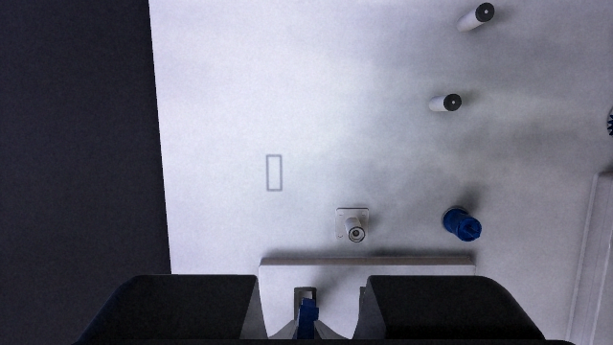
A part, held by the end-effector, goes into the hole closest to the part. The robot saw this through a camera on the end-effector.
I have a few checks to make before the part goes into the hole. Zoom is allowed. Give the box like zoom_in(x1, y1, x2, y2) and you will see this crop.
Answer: zoom_in(250, 245, 350, 345)
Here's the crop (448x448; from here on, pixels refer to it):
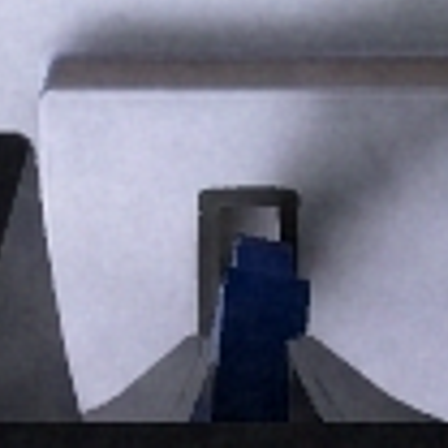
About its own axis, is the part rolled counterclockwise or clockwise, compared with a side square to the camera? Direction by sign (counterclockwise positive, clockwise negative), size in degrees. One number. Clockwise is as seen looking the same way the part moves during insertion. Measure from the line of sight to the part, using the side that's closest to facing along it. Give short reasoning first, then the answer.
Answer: Across its leading end, its midline runs from (223,306) to (277,316)
Square to the camera, that would run from (223,311) to (278,312)
So it's rolled about 10° clockwise
Answer: -10
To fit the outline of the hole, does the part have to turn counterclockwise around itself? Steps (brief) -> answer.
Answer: Across its leading end, its midline runs from (223,306) to (277,316)
Matched to the hole, that would run from (223,311) to (278,311)
So it's rolled about 10° clockwise
Answer: Yes
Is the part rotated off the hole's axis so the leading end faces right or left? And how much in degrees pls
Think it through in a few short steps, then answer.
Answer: Leading end at (250,311)
10 mm back along its center line: (250,364)
If it were straight, that would be at (251,369)
The difference has a component of 1.0 px left
At about 9.14 px/mm, that's 1.0 / 9.14 = 0.1 mm
Its back end leans asin(0.1 / 10) = 1° that way, so its leading end points right
Answer: Right, 1 degree
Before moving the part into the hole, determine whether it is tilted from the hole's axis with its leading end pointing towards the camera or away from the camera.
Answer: Away
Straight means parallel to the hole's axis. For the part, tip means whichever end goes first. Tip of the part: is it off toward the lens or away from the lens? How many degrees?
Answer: Away from the lens, 4°
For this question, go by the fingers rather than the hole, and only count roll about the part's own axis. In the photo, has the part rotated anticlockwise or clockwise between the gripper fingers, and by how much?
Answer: It has rotated 10° clockwise between the fingers.
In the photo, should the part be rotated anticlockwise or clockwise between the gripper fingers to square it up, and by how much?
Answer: It should be rotated 10° anticlockwise between the fingers.
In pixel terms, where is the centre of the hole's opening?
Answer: (248,279)
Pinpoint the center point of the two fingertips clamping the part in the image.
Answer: (245,371)
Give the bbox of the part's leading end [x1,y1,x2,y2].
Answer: [209, 233, 292, 388]
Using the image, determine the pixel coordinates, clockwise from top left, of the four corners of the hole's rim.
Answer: (217,206), (279,206), (278,350), (216,350)
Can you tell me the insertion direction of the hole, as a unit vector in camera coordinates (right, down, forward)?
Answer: [-0.01, -0.18, 0.98]
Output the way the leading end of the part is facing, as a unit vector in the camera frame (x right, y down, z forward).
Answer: [0.00, -0.12, 0.99]
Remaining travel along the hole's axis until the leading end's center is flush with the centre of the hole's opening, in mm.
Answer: 7.1 mm
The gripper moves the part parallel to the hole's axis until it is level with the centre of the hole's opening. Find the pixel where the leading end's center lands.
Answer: (250,274)
